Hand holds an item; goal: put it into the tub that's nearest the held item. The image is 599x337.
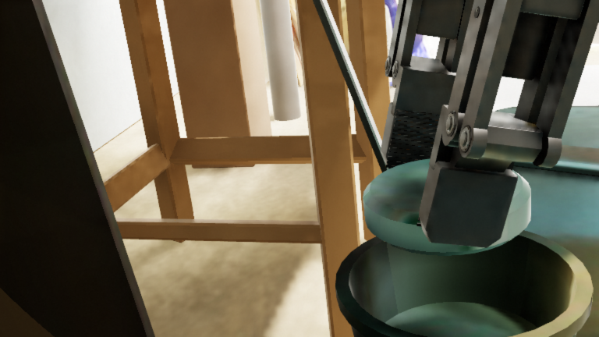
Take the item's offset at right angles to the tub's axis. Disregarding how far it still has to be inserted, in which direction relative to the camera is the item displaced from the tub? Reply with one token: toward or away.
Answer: toward
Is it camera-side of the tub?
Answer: Yes.
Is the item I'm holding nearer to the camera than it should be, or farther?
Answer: It's nearer than it should be.
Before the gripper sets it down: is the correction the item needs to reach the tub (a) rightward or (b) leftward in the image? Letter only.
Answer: a
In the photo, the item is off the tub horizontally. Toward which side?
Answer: The left side
